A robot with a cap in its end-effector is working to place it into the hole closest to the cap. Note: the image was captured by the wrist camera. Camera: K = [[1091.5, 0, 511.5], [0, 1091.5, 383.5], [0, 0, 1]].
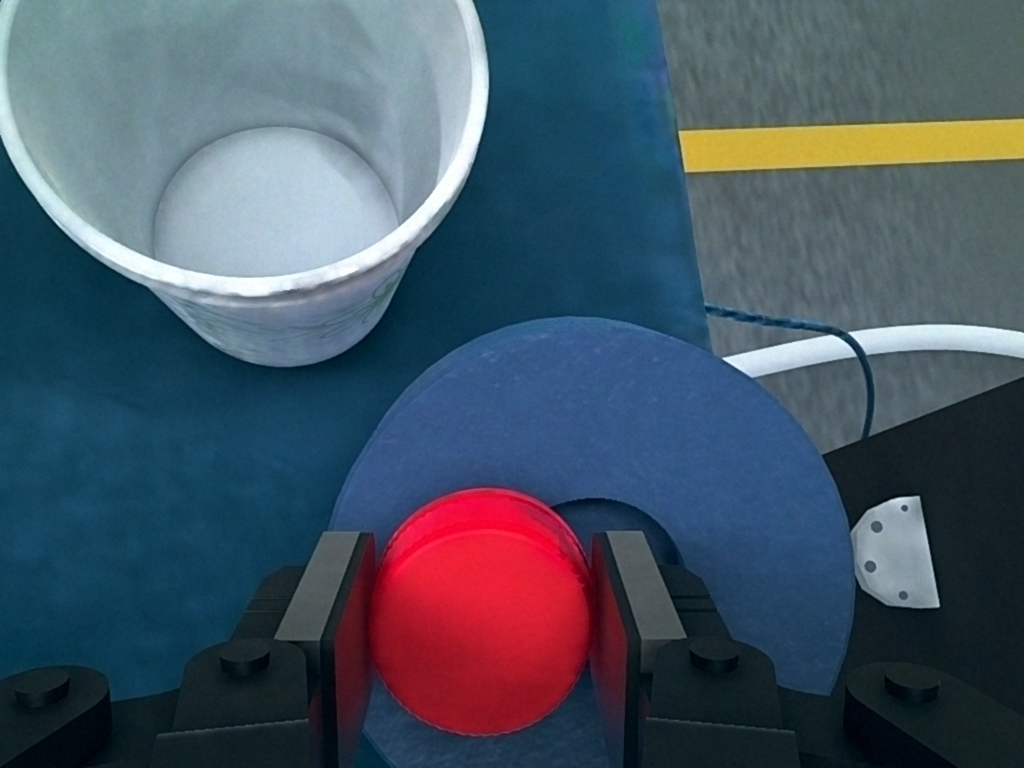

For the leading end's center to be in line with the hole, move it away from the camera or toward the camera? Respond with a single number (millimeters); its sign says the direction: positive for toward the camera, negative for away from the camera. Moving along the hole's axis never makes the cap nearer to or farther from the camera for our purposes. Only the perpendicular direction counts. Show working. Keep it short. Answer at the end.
Leading end at [484, 591], hole at [590, 594]
Gap along the axis ≈ 18.1 mm
Pushed straight in, it lands at [483, 558]
Its miss has a component of 55.1 px toward the camera
Scale that way ≈ 5.97 px/mm
Offset = 55.1 / 5.97 = 9.2 mm
So: -9.2

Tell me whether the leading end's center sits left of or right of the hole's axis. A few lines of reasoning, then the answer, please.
Leading end at [484, 591], hole at [590, 594]
Gap along the axis ≈ 18.1 mm
Pushed straight in, it lands at [483, 558]
Its miss has a component of 97.8 px left
Scale that way ≈ 6.12 px/mm
Offset = 97.8 / 6.12 = 16.0 mm
So: left

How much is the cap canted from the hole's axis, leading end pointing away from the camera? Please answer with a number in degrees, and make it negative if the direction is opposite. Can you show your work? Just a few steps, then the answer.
Leading end at [484, 591]
10 mm back along its center line: [483, 616]
If it were straight, that would be at [484, 613]
The difference has a component of 3.6 px away from the camera
At about 7.08 px/mm, that's 3.6 / 7.08 = 0.5 mm
Its rear end leans asin(0.5 / 10) = 3° that way, so its leading end points toward the camera
So: -3
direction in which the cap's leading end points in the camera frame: [-0.01, -0.16, 0.99]
